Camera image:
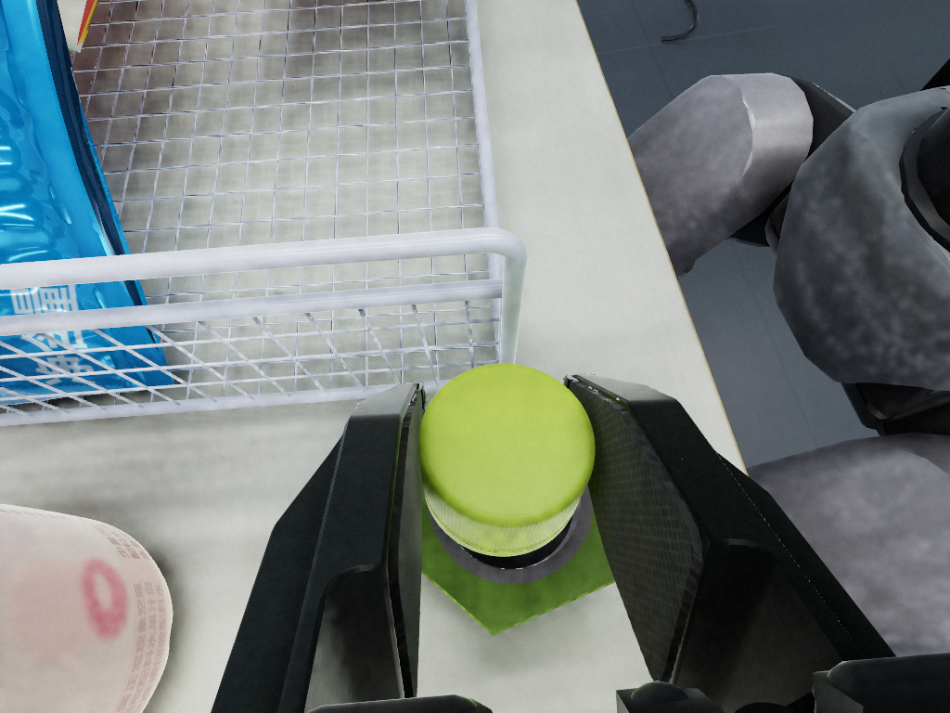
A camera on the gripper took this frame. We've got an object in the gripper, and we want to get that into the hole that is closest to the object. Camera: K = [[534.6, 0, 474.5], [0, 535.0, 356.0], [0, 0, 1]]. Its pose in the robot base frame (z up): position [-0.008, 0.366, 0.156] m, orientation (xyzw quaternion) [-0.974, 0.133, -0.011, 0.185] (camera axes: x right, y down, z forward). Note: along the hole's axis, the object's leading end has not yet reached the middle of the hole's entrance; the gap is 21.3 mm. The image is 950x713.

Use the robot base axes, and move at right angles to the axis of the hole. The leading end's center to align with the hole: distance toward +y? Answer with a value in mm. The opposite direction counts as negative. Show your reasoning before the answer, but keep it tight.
Move to the right ≈ 2.5 mm, along [0.96, -0.26, 0.00]
Move toward the bottom of the picture ≈ 0.7 mm, along [-0.26, -0.96, 0.00]
y: 2.5 × -0.26 + 0.7 × -0.96 = -1.3 mm
So: -1.3
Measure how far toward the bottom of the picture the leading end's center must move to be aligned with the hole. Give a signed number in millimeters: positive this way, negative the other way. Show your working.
Leading end at x=500, y=476, hole at x=510, y=493
Gap along the axis ≈ 21.3 mm
Pushed straight in, it lands at x=499, y=490
Its miss has a component of 3.1 px toward the top of the picture
Scale that way ≈ 4.55 px/mm
Offset = 3.1 / 4.55 = 0.7 mm
So: 0.7
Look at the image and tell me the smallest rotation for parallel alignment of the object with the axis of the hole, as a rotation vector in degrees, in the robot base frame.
[11, -6, 0]
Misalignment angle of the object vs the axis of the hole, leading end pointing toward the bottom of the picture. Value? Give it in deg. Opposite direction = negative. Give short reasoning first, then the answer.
Leading end at x=500, y=476
10 mm back along its center line: x=504, y=455
If it were straight, that would be at x=501, y=467
The difference has a component of 12.6 px toward the top of the picture
At about 5.83 px/mm, that's 12.6 / 5.83 = 2.2 mm
Its upper end leans asin(2.2 / 10) = 13° that way, so its leading end points toward the bottom of the picture
So: 13
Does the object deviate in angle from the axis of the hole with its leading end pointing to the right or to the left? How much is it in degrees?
3° left
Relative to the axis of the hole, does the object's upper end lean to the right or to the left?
right
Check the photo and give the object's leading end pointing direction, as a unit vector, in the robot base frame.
[-0.10, -0.20, -0.98]
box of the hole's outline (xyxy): [440, 425, 580, 568]
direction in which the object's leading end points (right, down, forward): [-0.02, 0.56, 0.83]
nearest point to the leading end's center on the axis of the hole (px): x=514, y=480
